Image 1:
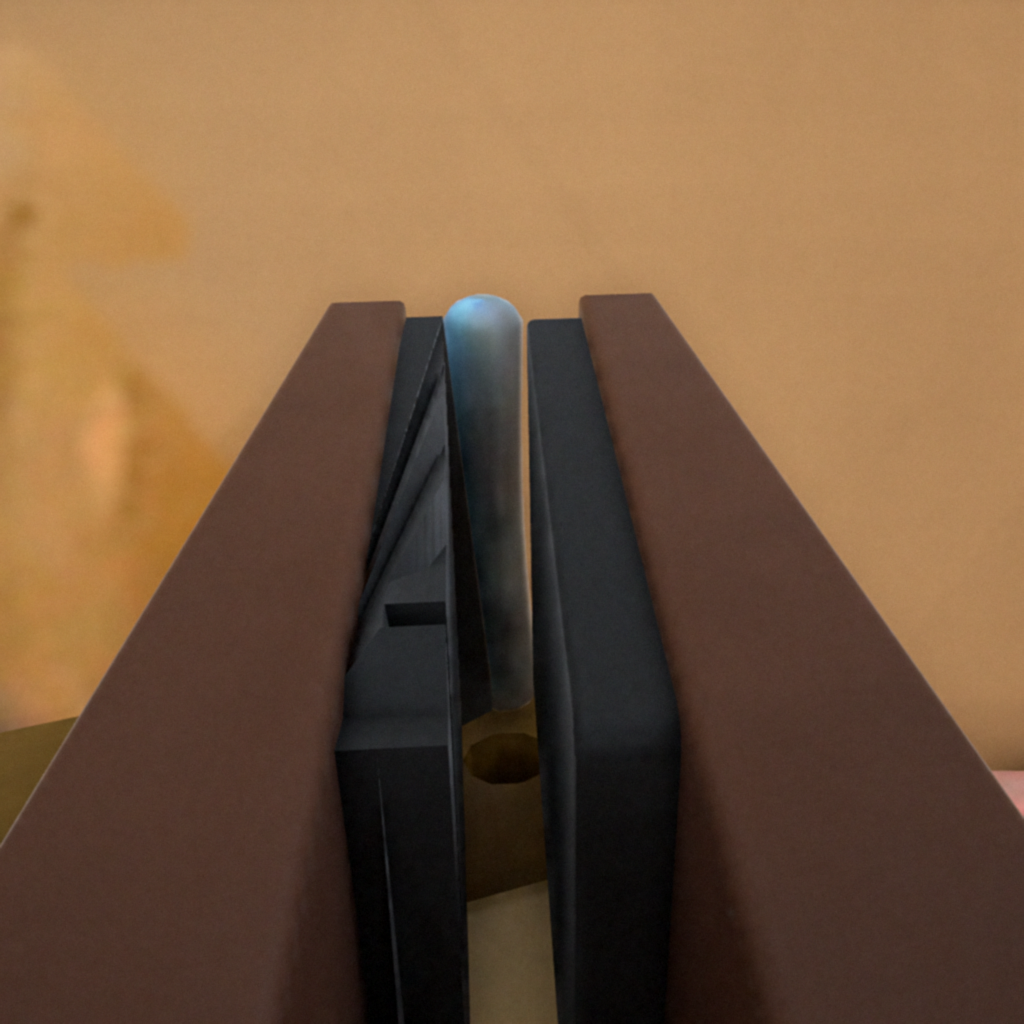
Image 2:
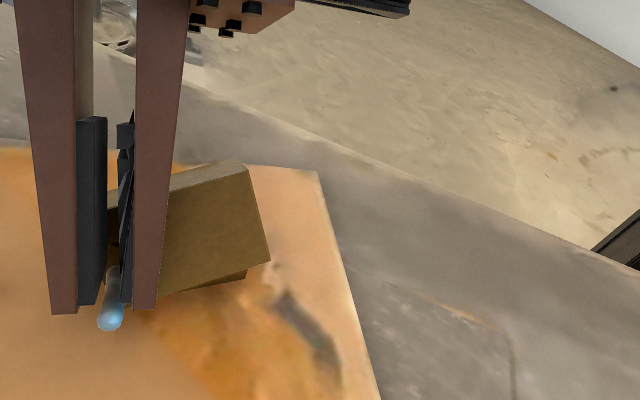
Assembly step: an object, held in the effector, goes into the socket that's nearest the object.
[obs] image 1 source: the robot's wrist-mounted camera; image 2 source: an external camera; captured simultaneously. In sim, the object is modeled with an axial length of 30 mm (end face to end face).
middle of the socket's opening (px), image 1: (507, 757)
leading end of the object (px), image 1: (507, 700)
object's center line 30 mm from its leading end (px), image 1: (481, 302)
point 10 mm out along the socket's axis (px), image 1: (502, 632)
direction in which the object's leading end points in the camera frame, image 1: [0.05, 0.86, 0.50]
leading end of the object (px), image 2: (116, 272)
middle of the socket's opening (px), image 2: (117, 252)
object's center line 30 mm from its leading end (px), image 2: (109, 322)
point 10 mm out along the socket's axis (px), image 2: (114, 267)
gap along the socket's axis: 1.1 mm
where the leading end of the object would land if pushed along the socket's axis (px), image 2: (116, 270)
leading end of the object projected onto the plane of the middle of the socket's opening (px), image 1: (507, 713)
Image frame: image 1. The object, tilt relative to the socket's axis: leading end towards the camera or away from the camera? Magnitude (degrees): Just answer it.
away, 4 degrees
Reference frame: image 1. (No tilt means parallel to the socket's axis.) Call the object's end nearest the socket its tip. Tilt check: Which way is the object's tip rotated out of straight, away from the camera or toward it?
The tip is rotated 4° away from the camera.
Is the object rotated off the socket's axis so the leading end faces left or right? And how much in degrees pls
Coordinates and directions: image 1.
right, 1 degree
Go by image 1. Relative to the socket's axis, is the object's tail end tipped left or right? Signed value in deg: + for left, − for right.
+1
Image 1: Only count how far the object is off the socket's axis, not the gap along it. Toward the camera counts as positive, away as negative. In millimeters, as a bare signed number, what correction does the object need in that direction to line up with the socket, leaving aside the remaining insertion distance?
5.1
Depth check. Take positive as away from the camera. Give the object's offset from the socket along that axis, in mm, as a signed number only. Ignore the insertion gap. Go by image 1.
+5.1
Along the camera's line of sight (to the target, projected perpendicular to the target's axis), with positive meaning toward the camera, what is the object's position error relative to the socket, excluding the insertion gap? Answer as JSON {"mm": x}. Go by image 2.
{"mm": -5.1}
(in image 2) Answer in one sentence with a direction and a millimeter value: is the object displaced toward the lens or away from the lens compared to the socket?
It is displaced 5.1 mm away from the lens.
